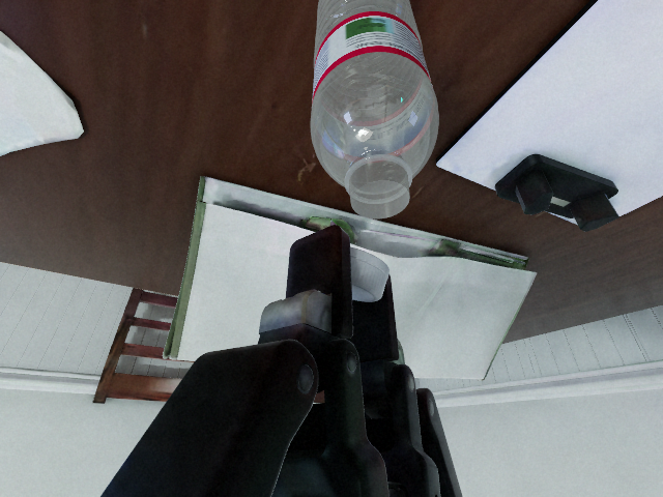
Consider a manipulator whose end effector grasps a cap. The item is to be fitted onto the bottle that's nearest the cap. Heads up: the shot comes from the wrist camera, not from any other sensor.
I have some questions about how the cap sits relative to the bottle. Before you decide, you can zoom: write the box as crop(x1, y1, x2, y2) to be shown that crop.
crop(260, 160, 430, 330)
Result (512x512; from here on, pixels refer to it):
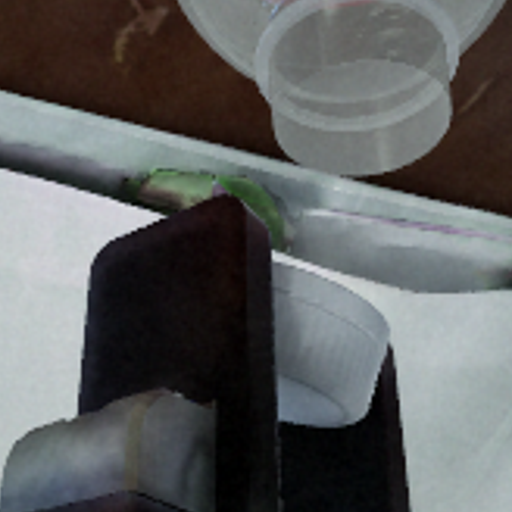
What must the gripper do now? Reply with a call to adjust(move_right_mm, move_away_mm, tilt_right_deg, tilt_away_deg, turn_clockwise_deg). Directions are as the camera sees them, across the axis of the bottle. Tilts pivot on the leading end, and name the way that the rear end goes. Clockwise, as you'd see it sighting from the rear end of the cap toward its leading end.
adjust(12.3, -1.8, 18, -8, 0)
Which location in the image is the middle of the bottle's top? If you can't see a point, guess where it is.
(361,122)
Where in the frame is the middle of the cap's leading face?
(279,303)
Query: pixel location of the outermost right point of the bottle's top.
(452,115)
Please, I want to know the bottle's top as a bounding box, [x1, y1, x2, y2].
[272, 58, 451, 177]
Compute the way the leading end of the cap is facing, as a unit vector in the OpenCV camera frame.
[0.30, -0.89, 0.34]
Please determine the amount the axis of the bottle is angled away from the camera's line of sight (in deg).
49.7
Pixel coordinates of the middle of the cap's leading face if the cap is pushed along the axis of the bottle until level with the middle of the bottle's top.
(274,138)
